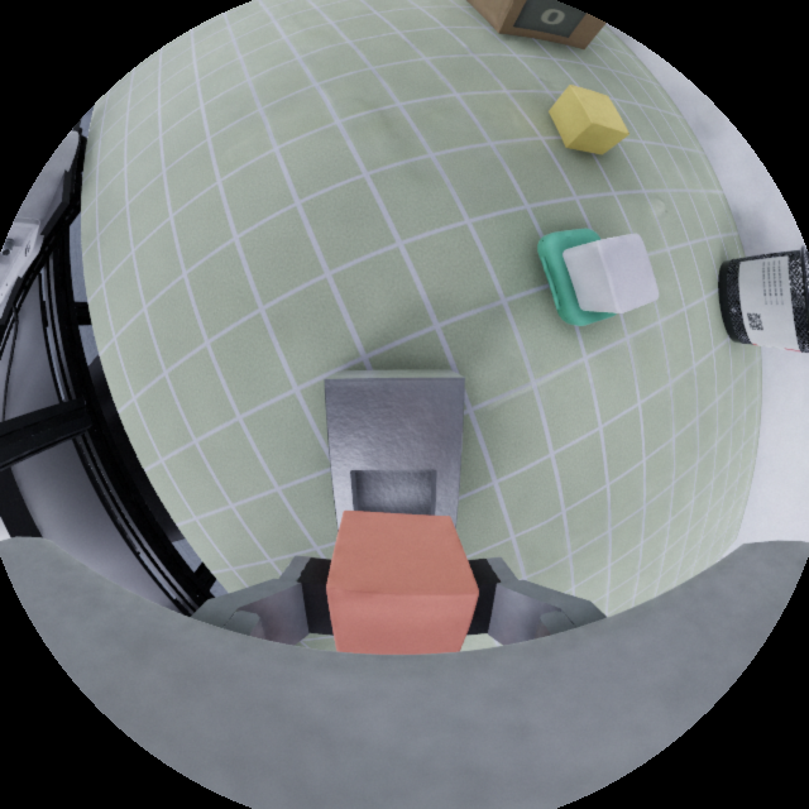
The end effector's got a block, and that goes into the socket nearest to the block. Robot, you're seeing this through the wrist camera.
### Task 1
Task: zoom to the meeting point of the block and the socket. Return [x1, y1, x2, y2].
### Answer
[280, 380, 540, 640]
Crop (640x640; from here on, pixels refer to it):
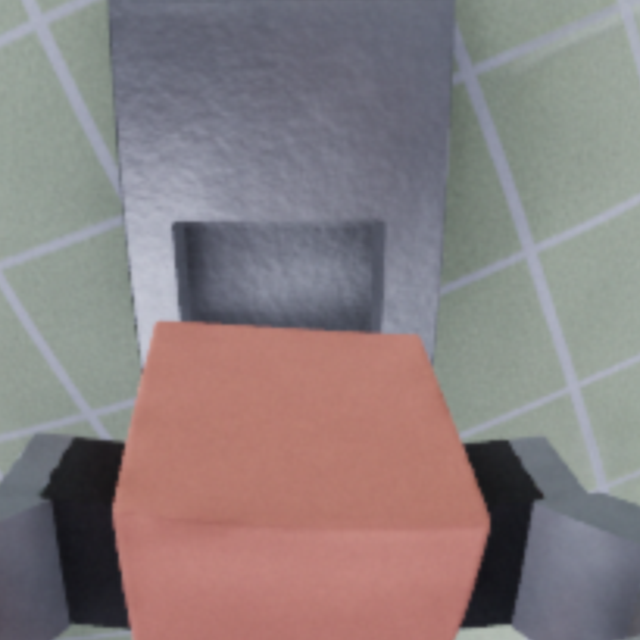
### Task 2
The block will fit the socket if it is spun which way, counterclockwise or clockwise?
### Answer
counterclockwise
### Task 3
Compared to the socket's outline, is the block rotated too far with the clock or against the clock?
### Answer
with
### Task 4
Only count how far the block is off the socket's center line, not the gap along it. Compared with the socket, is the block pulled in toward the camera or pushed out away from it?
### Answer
Pulled in
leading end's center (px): [282, 431]
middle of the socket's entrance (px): [281, 313]
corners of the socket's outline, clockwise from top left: [171, 221], [386, 217], [378, 390], [187, 394]
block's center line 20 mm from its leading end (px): [284, 536]
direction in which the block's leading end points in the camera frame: [-0.03, -0.20, 0.98]
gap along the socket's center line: 35.2 mm
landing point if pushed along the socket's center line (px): [279, 304]
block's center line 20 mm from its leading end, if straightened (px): [286, 537]
